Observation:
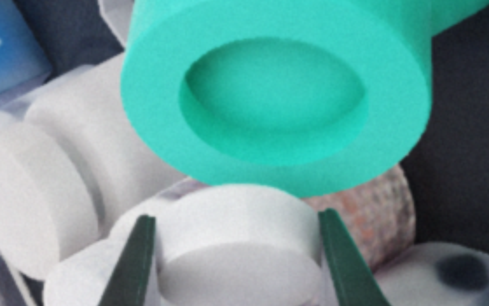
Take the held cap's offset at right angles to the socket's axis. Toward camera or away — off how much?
16.4 mm away from the camera.
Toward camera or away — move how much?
16.4 mm toward the camera.
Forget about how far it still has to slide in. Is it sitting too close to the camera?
No
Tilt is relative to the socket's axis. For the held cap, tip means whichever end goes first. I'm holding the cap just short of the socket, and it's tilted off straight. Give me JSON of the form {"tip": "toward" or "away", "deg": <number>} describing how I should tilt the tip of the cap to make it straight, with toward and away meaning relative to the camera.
{"tip": "away", "deg": 6}
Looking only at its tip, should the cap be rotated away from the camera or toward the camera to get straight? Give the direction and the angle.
Away from the camera, 6°
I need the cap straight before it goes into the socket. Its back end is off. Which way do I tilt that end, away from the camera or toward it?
Toward the camera.
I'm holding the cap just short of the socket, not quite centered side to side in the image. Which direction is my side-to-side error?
Leftward.
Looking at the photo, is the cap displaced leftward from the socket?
Yes
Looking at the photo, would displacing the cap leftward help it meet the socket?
No
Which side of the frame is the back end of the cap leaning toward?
Right
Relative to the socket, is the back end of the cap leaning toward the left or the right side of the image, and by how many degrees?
Toward the right side, 8 degrees
